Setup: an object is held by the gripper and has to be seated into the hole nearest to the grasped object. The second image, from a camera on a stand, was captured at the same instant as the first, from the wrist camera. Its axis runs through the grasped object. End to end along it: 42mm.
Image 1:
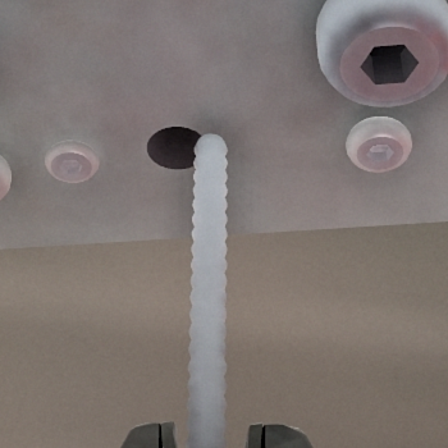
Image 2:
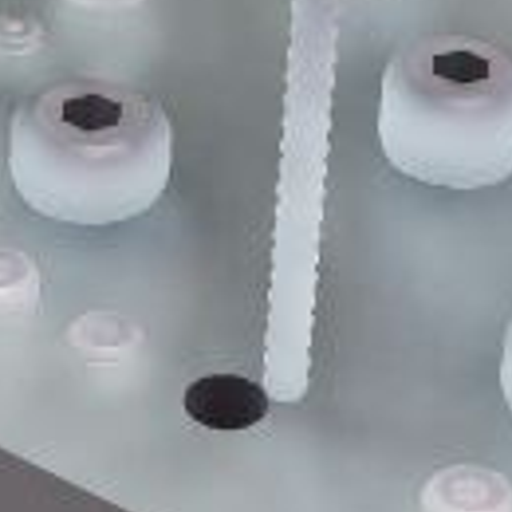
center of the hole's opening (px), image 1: (177,148)
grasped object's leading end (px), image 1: (210,143)
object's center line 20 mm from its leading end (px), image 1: (208,302)
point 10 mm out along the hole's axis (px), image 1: (174,222)
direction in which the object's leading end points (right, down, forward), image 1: [-0.01, -0.63, 0.77]
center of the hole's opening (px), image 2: (226,402)
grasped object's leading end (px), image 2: (284,390)
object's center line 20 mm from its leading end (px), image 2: (303,161)
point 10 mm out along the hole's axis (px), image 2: (232,293)
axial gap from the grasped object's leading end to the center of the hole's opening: 1.6 mm
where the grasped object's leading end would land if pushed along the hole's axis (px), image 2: (283,407)
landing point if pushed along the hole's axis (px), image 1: (210,132)
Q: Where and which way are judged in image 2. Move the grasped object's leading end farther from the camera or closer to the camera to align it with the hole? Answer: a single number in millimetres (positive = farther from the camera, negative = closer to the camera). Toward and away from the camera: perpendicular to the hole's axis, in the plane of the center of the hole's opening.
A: 0.2
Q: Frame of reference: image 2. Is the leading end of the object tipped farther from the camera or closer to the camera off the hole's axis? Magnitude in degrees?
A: 1° closer
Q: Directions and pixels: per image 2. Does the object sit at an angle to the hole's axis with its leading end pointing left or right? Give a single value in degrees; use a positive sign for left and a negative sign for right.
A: 0
